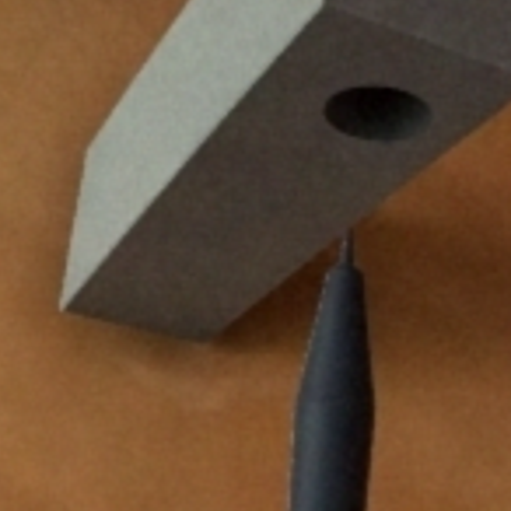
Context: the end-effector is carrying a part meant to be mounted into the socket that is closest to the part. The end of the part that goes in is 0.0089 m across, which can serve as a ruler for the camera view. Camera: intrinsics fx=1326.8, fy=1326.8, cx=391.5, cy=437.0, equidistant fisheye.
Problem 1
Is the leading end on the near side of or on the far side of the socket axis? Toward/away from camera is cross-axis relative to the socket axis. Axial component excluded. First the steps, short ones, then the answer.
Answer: Leading end at (349, 228), socket at (378, 114)
Gap along the axis ≈ 16.5 mm
Pushed straight in, it lands at (361, 101)
Its miss has a component of 11.4 px to the near side
Scale that way ≈ 4.32 px/mm
Offset = 11.4 / 4.32 = 2.6 mm
So: Near side
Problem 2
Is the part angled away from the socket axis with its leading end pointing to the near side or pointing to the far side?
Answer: Near side
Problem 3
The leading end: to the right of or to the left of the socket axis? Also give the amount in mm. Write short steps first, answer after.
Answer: Leading end at (349, 228), socket at (378, 114)
Gap along the axis ≈ 16.5 mm
Pushed straight in, it lands at (361, 101)
Its miss has a component of 18.3 px left
Scale that way ≈ 8.58 px/mm
Offset = 18.3 / 8.58 = 2.1 mm
So: Left, 2.1 mm
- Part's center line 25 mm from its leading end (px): (331, 454)
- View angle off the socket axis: 60 degrees
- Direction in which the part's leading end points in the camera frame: [0.07, -0.99, 0.09]
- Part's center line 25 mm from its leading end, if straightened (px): (329, 445)
